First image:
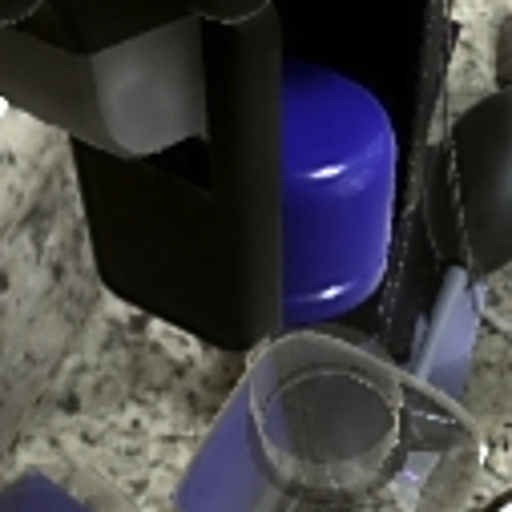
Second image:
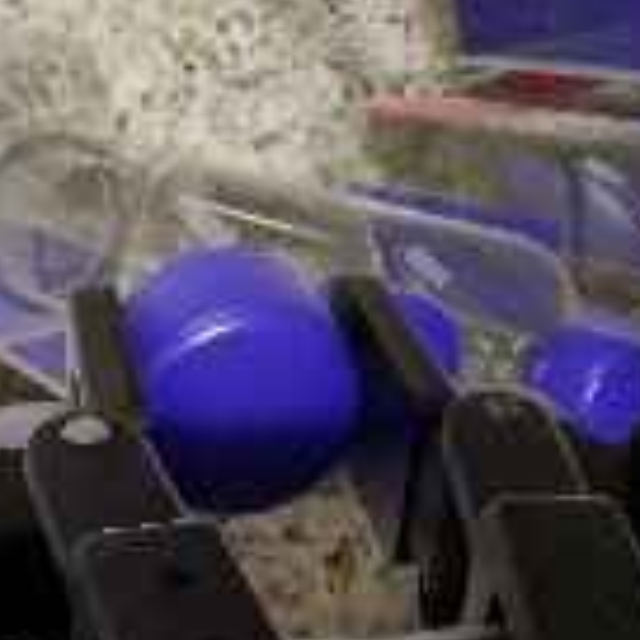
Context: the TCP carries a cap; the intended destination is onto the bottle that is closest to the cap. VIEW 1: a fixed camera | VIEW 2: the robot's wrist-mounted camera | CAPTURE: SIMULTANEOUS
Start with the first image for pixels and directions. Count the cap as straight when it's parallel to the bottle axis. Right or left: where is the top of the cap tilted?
right
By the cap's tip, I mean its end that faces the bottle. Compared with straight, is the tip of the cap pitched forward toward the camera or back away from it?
The tip is pitched forward toward the camera.
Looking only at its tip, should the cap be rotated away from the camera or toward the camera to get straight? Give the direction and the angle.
Away from the camera, 22°
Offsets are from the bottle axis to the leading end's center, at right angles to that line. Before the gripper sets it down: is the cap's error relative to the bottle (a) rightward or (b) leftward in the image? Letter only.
b
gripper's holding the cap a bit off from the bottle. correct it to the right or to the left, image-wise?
to the right
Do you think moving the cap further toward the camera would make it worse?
No
